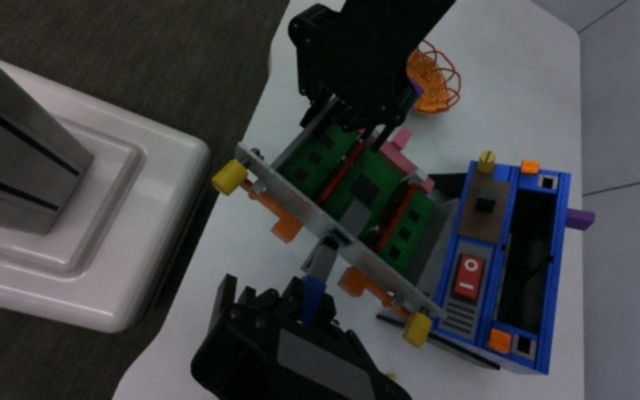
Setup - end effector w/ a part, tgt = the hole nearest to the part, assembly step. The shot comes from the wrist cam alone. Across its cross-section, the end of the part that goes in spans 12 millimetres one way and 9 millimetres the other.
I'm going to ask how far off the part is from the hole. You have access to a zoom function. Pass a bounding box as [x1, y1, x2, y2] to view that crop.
[280, 210, 400, 330]
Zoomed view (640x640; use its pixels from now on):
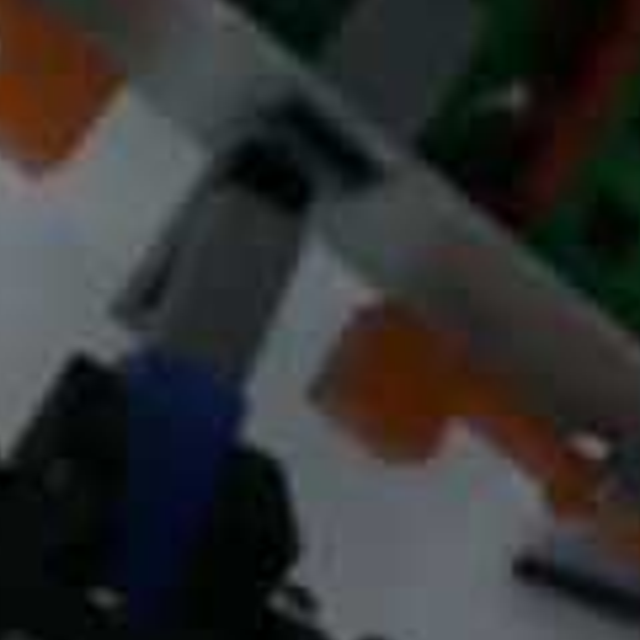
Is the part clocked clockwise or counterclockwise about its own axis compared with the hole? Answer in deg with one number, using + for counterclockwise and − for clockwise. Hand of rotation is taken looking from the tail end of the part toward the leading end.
-1.2
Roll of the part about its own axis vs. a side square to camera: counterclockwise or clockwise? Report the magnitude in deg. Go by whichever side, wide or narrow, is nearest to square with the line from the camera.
clockwise, 17.9°
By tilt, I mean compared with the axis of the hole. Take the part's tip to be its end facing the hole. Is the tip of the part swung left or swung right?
It's swung left.
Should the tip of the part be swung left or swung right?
It should be swung right.
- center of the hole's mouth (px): (321, 147)
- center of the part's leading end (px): (261, 207)
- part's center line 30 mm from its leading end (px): (160, 431)
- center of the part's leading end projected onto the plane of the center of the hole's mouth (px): (311, 132)
